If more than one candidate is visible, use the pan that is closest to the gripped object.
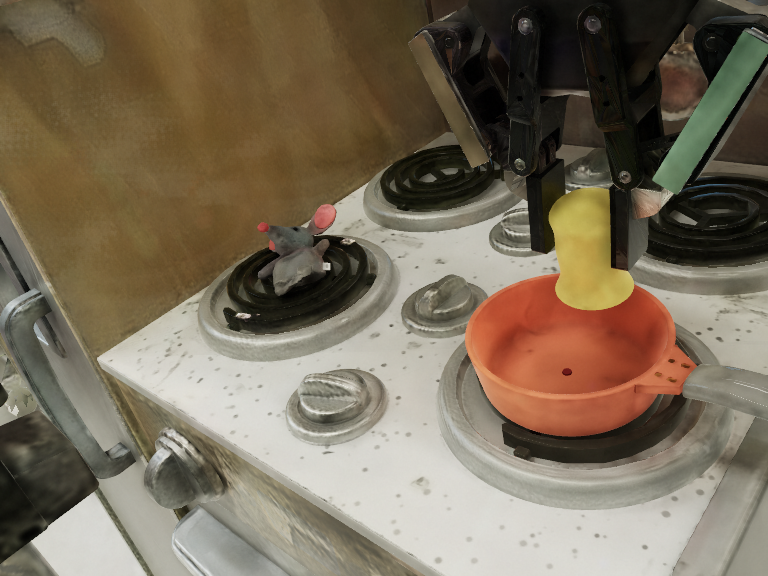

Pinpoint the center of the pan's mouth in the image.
x=565, y=329

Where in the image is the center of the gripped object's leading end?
x=594, y=286

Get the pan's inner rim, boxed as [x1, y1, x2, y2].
[472, 277, 667, 393]

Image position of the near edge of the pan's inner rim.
x=567, y=394

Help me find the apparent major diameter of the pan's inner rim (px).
195

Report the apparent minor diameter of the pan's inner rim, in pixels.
116

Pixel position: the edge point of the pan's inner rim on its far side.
x=564, y=277

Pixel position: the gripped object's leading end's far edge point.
x=592, y=264

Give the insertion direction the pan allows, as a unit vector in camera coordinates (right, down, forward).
[0.20, 0.83, 0.53]

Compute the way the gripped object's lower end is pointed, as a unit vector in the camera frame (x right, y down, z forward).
[0.24, 0.78, 0.58]

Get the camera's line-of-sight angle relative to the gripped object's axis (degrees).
51

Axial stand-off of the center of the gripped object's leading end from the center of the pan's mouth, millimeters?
6.4 mm

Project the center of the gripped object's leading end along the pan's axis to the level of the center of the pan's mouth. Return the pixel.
x=594, y=298

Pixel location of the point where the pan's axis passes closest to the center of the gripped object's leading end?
x=565, y=317

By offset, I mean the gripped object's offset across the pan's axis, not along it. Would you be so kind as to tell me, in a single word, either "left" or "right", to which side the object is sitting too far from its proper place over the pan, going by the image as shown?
right

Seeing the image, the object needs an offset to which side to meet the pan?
The left

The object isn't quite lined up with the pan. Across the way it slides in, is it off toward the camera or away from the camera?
away

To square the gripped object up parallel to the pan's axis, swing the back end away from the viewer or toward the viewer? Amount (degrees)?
5 degrees away

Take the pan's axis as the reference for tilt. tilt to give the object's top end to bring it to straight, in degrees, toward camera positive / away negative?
-5°

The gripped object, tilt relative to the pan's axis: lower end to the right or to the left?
Right

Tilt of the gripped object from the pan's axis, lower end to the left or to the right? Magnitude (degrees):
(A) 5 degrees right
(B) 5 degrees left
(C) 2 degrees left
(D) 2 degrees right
D
